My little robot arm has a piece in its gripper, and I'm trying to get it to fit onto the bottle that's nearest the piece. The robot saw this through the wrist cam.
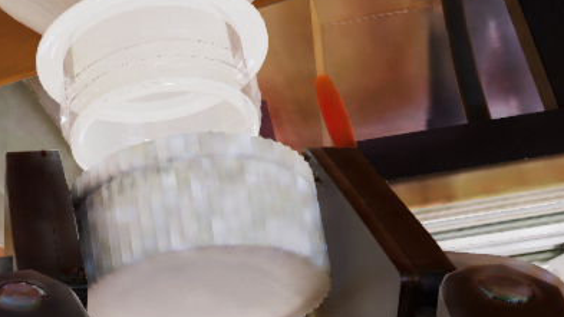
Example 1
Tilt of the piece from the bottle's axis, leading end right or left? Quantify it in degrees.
0°
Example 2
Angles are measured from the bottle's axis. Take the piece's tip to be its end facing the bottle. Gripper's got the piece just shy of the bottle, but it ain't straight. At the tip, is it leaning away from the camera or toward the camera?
Toward
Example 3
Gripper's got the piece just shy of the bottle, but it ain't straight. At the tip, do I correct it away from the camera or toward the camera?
Away
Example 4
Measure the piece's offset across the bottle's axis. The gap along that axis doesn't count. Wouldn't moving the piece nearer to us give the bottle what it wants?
No
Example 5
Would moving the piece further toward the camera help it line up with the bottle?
No
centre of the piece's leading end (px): [187, 192]
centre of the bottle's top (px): [164, 140]
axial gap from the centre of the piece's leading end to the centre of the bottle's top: 11 mm
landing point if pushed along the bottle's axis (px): [175, 117]
